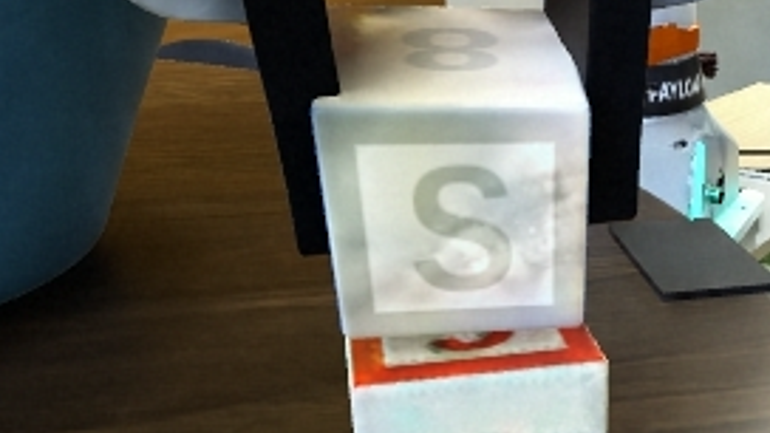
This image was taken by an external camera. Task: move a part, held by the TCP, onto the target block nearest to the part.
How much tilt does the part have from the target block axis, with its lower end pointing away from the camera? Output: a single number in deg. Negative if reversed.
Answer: 14

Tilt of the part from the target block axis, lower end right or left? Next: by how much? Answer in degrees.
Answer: 1 degree left

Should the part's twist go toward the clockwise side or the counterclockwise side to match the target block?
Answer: counterclockwise

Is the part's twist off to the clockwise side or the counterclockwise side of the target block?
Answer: clockwise

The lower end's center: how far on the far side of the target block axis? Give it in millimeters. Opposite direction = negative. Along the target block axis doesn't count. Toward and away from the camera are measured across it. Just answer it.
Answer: 7.6

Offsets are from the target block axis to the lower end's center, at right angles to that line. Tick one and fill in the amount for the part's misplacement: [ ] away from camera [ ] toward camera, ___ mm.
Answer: Away from camera, 7.6 mm

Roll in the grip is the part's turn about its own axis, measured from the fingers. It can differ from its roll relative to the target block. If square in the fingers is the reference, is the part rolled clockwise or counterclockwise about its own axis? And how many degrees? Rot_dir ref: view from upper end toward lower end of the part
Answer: 8 degrees clockwise

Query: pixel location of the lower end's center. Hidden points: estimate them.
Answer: [462, 270]

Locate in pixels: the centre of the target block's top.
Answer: [467, 323]

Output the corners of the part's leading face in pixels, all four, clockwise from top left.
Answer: [352, 215], [559, 210], [585, 330], [342, 343]

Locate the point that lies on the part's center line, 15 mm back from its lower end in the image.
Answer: [456, 168]

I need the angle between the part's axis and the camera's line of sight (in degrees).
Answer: 56

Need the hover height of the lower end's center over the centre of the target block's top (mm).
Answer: 4.4

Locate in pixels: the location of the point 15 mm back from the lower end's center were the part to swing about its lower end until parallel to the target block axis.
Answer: [454, 157]
